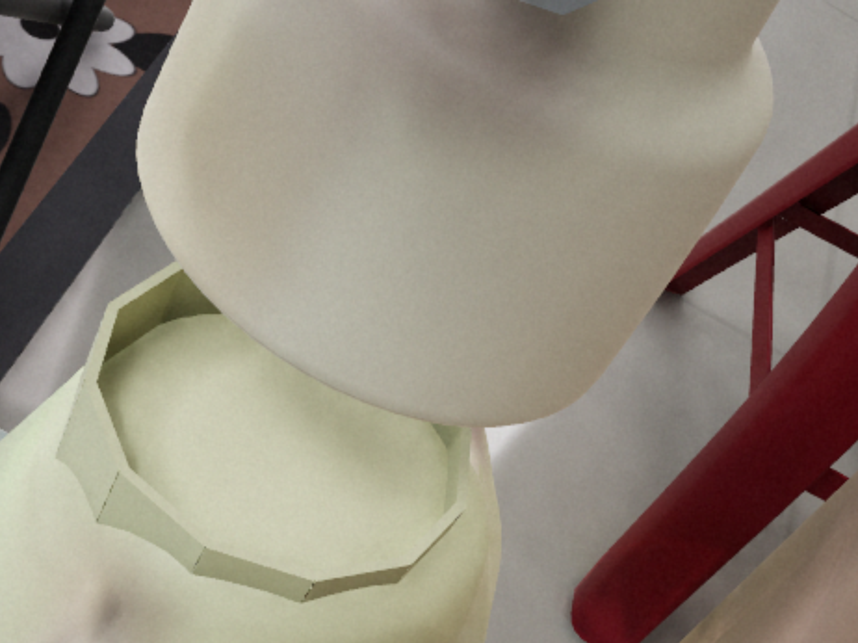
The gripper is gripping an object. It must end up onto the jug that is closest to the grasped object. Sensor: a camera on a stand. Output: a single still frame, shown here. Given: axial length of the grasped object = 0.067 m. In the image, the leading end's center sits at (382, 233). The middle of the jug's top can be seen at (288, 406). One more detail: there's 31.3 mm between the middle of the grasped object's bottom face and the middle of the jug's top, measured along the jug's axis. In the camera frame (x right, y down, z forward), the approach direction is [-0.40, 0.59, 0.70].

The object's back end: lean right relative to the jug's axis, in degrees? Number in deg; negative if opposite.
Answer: 1
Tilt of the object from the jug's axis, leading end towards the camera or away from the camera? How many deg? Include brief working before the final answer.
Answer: If it were straight, the object would be seen about 51° from end-on
It's seen about 56° from end-on
Its back end leans 56 - 51 = 5° away from the camera, so its leading end points towards the camera
So: 5° towards
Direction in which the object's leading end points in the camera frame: [-0.44, 0.63, 0.64]
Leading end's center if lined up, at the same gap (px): (382, 235)
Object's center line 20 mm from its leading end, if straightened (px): (457, 98)
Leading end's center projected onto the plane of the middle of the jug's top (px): (289, 405)
